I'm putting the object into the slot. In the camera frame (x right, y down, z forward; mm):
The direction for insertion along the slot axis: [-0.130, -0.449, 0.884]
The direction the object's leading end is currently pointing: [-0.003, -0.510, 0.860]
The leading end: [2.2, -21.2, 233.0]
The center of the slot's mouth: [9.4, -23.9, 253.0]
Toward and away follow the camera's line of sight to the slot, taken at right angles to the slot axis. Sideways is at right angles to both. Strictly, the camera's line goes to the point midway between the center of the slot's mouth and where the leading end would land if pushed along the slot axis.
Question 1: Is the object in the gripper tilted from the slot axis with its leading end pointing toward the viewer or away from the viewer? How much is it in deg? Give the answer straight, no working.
1° toward

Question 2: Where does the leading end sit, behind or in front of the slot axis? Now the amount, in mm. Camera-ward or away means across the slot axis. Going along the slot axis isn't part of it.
9.7 mm in front

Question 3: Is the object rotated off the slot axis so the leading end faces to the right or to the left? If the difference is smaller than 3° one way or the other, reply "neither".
Right

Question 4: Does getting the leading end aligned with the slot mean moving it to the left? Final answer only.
No
